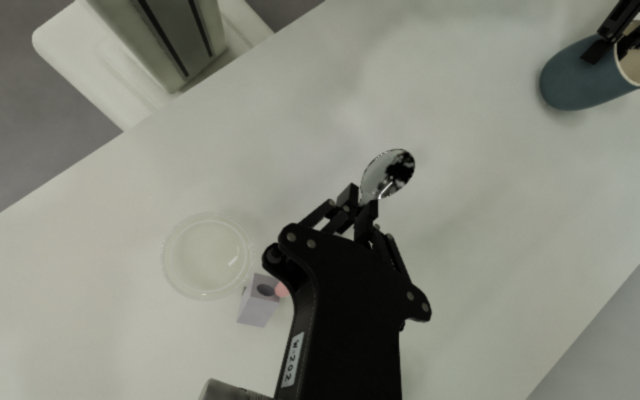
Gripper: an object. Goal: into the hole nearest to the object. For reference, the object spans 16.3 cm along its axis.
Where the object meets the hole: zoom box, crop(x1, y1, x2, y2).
crop(220, 270, 320, 370)
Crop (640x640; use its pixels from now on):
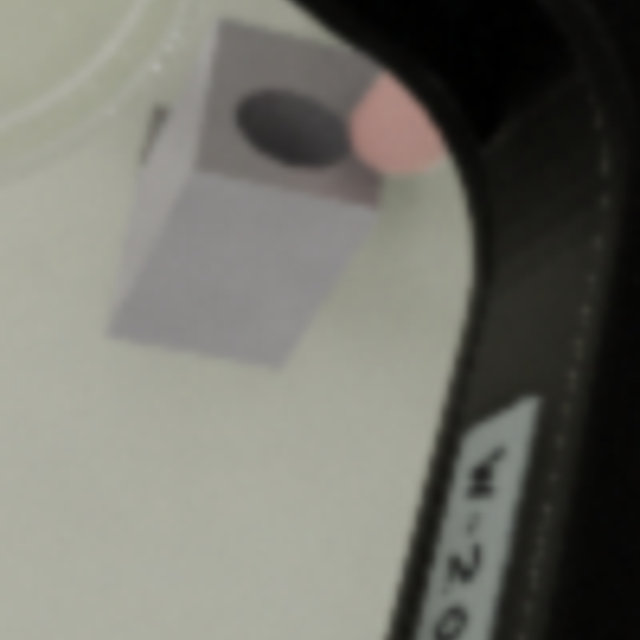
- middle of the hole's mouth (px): (293, 129)
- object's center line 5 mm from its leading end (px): (395, 137)
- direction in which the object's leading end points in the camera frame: [-0.53, 0.67, 0.52]
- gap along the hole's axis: 0.2 cm
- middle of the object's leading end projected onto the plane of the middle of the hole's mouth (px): (374, 162)
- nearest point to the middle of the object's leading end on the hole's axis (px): (298, 121)
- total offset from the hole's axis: 1.2 cm
